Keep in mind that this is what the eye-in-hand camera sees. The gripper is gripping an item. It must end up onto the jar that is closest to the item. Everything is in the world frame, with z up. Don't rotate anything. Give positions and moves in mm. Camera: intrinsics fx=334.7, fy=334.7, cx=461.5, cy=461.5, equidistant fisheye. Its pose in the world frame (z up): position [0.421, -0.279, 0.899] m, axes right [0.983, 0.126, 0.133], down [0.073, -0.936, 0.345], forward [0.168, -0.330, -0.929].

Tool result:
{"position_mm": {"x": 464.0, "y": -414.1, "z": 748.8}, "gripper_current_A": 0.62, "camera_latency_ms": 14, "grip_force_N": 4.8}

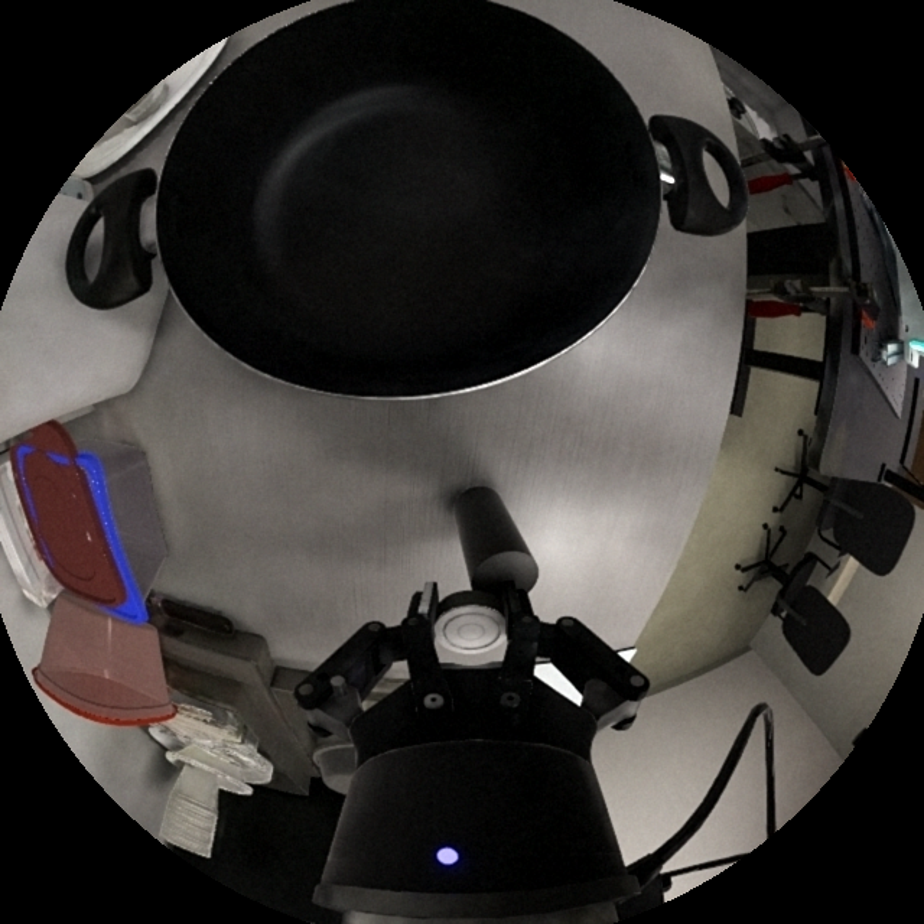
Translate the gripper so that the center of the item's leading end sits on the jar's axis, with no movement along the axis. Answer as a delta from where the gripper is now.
{"x": 19.5, "y": 18.5, "z": 0.0}

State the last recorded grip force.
4.8 N
